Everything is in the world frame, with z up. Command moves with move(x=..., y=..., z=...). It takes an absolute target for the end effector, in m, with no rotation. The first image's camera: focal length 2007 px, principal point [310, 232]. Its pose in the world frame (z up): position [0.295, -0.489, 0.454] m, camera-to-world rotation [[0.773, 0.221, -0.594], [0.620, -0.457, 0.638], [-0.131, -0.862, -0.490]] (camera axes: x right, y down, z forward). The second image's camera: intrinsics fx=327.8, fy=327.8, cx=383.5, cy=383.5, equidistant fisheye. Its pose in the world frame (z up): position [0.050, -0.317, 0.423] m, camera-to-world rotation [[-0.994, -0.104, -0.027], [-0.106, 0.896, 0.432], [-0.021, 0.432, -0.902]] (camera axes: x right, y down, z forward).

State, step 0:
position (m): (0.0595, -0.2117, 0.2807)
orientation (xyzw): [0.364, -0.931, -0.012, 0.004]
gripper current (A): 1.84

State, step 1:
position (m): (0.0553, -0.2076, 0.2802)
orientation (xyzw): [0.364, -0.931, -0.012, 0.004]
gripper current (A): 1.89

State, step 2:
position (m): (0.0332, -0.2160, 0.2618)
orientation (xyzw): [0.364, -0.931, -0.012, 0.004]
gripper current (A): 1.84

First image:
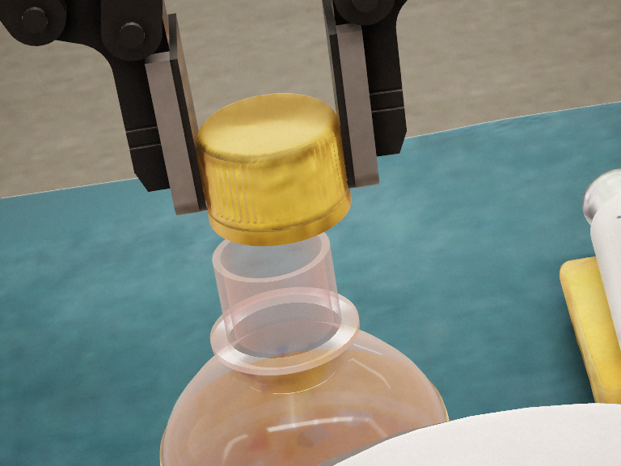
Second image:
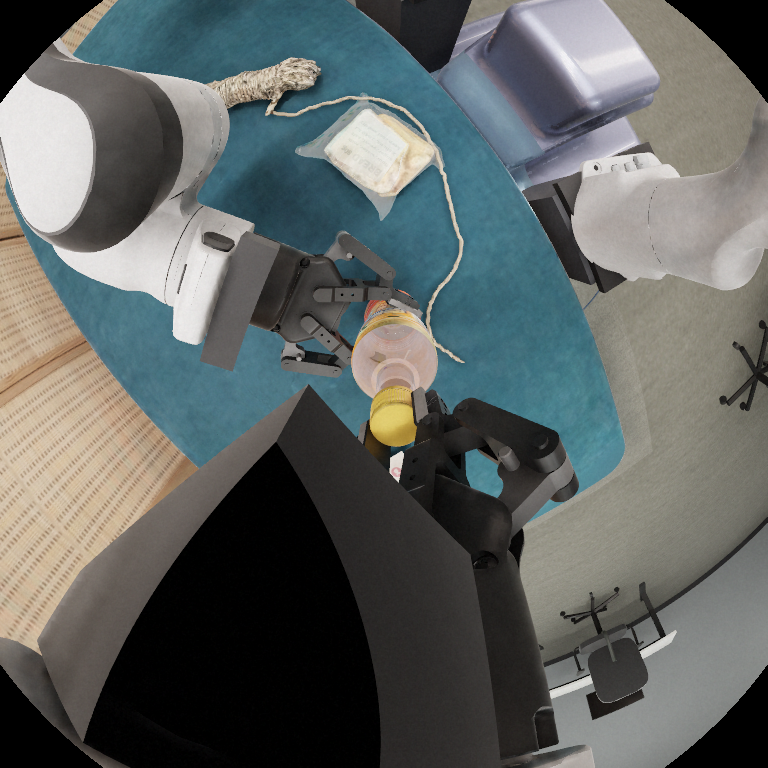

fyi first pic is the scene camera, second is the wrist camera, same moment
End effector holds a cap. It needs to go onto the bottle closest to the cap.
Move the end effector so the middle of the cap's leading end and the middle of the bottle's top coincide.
move(x=0.0340, y=-0.2216, z=0.2545)
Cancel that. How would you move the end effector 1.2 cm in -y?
move(x=0.0332, y=-0.2280, z=0.2618)
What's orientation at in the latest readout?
[0.364, -0.931, -0.012, 0.004]
